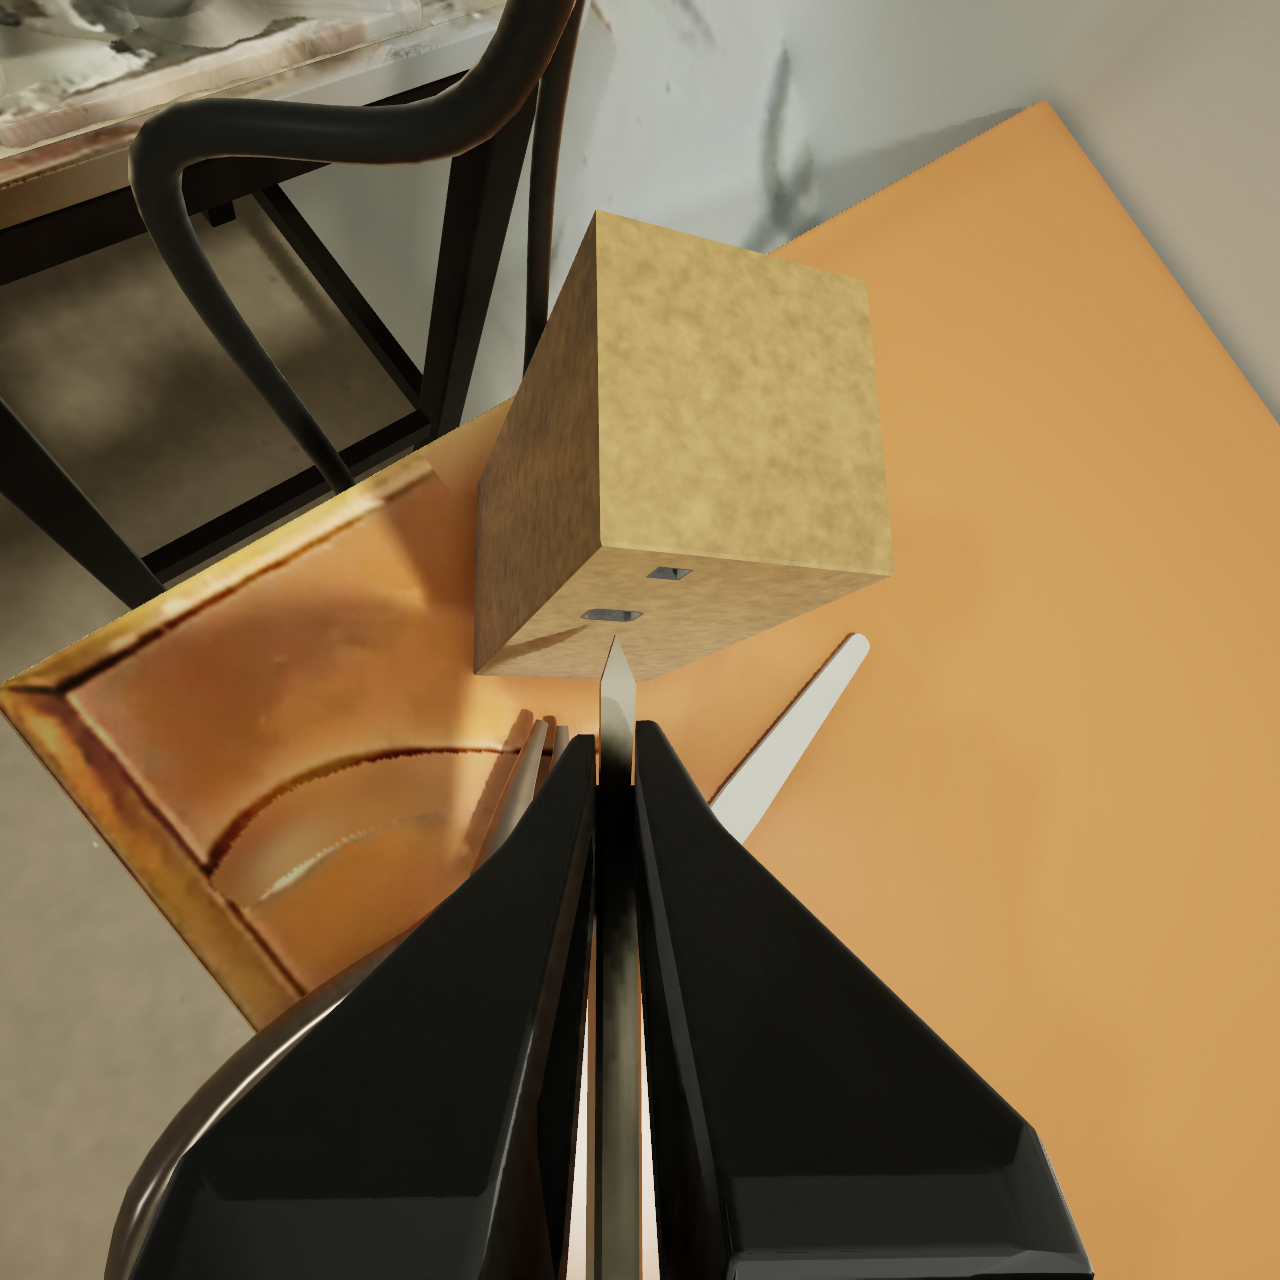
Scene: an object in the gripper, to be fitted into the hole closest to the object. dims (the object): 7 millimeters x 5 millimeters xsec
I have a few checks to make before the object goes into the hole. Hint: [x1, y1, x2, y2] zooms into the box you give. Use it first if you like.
[480, 560, 790, 870]
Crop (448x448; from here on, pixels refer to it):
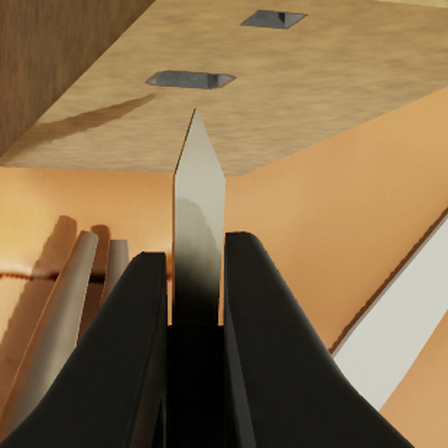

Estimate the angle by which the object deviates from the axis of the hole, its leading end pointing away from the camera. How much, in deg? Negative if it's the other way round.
0.5

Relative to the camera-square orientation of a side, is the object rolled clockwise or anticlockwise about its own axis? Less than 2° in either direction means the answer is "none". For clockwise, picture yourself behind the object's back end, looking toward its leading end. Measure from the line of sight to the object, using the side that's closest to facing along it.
Clockwise

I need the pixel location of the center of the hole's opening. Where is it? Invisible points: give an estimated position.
(190, 80)

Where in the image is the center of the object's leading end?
(196, 108)

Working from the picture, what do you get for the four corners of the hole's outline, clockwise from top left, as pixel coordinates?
(147, 84), (164, 70), (234, 76), (215, 88)

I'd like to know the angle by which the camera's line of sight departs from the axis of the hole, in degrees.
75.7°

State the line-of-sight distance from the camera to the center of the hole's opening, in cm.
12.6 cm

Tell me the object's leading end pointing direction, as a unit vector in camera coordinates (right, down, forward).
[0.00, -0.97, 0.22]

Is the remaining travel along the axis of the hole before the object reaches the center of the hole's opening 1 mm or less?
No

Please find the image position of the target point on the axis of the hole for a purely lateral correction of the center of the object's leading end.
(191, 107)

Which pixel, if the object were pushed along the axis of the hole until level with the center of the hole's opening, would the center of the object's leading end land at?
(195, 80)

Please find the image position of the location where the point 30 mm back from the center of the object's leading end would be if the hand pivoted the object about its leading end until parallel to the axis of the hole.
(201, 383)

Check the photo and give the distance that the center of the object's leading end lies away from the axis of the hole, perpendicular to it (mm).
1 mm

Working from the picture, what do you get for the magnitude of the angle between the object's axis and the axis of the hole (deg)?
1.2°
